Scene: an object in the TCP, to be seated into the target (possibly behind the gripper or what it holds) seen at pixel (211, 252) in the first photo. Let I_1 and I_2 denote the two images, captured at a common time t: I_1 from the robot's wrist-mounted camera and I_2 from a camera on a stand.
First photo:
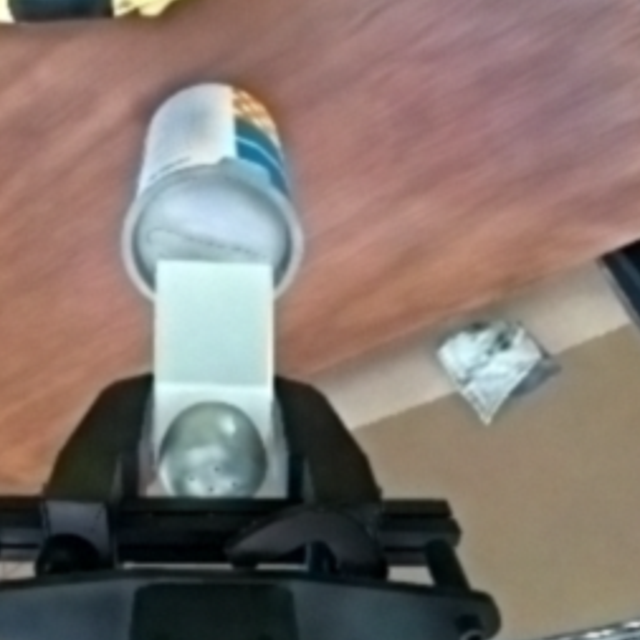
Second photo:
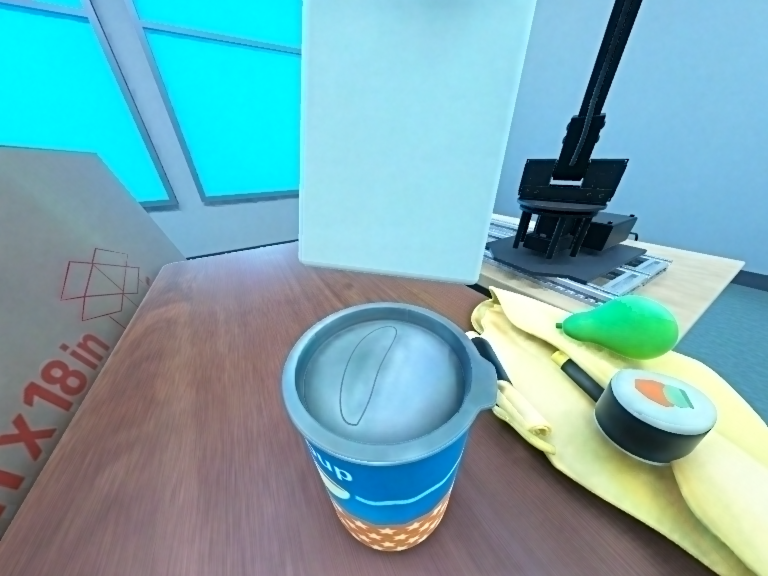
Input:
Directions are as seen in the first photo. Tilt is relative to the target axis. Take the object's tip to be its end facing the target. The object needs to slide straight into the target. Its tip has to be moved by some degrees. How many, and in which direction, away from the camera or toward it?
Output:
7 degrees, toward the camera.

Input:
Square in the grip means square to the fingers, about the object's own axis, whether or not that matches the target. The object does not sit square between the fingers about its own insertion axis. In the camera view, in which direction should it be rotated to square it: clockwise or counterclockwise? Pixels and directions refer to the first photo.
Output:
Counterclockwise

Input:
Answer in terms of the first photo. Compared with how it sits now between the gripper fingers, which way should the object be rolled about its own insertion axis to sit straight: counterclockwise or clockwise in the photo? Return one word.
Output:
counterclockwise

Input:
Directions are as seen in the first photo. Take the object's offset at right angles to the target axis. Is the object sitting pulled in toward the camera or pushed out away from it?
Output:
Pulled in toward the camera, 3.0 mm.

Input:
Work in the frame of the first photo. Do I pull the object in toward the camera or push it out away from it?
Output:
Push it out away from the camera, 3.0 mm.

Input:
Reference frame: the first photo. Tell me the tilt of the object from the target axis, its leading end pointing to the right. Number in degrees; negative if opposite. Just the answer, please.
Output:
0
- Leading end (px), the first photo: x=212, y=311
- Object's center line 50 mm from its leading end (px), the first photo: x=212, y=417
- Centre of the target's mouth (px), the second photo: x=383, y=353
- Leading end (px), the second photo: x=390, y=248
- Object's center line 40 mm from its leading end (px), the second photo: x=415, y=36
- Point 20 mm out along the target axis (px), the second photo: x=381, y=305
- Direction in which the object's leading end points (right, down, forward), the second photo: [-0.09, 0.86, 0.49]
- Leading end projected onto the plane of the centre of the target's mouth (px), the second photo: x=391, y=354
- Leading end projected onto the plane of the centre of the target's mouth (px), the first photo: x=213, y=245

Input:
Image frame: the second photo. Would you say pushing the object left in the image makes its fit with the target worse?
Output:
No

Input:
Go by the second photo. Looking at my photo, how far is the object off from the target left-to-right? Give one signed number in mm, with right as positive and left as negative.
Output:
+3.0 mm
